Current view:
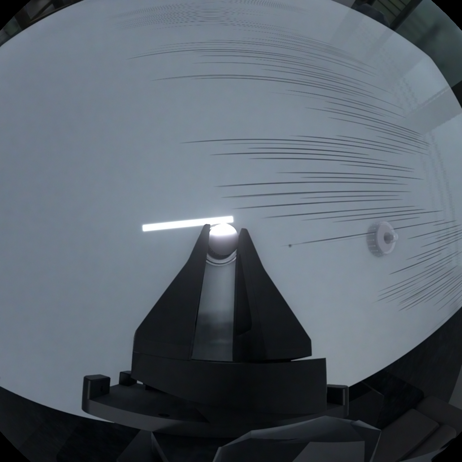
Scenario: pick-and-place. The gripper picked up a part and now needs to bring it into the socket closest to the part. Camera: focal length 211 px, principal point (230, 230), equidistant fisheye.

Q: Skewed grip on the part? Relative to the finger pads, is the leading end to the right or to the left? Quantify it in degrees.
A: Unclear from this view: somewhere between 8 degrees left and 38 degrees right. I'd look again from closer, or from another side.

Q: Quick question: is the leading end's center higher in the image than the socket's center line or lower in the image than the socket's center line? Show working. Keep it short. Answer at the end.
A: Leading end at (223, 240), socket at (219, 243)
Gap along the axis ≈ 3.0 mm
Pushed straight in, it lands at (222, 240)
Its miss has a component of 3.1 px toward the top of the picture
Scale that way ≈ 1.55 px/mm
Offset = 3.1 / 1.55 = 2.0 mm
=> Higher

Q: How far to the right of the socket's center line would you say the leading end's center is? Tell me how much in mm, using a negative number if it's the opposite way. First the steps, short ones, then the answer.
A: Leading end at (223, 240), socket at (219, 243)
Gap along the axis ≈ 3.0 mm
Pushed straight in, it lands at (222, 240)
Its miss has a component of 2.8 px to the right
Scale that way ≈ 1.55 px/mm
Offset = 2.8 / 1.55 = 1.8 mm
=> +1.8

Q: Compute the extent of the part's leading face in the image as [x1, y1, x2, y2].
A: [207, 224, 238, 255]

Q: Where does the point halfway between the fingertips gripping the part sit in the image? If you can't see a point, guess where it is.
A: (224, 231)

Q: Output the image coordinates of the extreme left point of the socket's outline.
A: (202, 243)

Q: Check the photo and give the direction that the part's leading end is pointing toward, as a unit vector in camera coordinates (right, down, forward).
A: [-0.13, 0.12, 0.98]

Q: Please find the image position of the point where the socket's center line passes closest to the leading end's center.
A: (220, 243)
